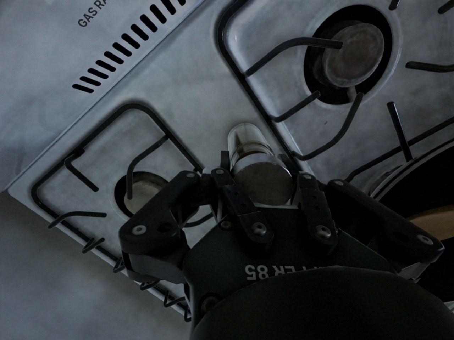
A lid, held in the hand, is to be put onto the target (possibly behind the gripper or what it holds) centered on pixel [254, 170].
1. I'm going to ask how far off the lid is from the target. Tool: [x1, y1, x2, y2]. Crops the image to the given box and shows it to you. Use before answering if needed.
[210, 120, 310, 220]
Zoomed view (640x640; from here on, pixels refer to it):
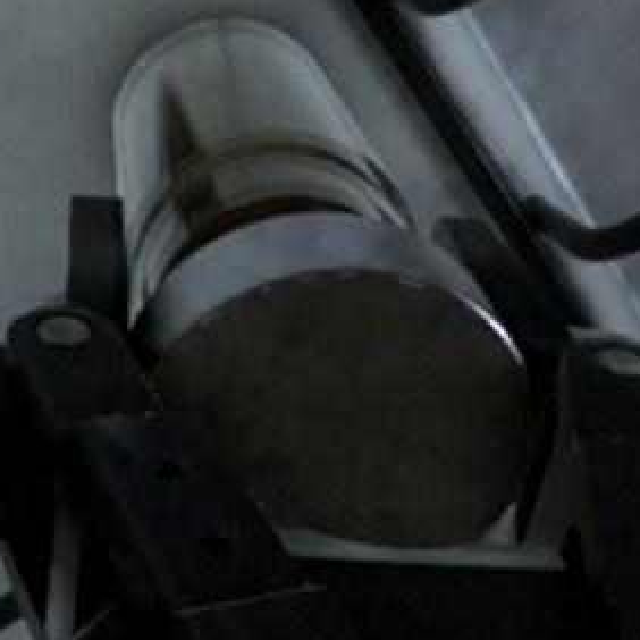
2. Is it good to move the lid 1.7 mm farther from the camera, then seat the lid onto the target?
No. Swing the lid's tail end 3° closer to the camera, pivoting on its leading end. Then make that move, and push it straight on.
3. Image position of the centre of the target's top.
[284, 322]
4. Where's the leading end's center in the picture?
[306, 387]
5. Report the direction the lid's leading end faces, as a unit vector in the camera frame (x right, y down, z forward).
[-0.03, -0.47, 0.88]
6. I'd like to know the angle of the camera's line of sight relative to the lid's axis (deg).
33°
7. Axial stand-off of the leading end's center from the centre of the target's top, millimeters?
20.7 mm
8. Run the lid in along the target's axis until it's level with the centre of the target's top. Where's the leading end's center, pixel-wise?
[282, 311]
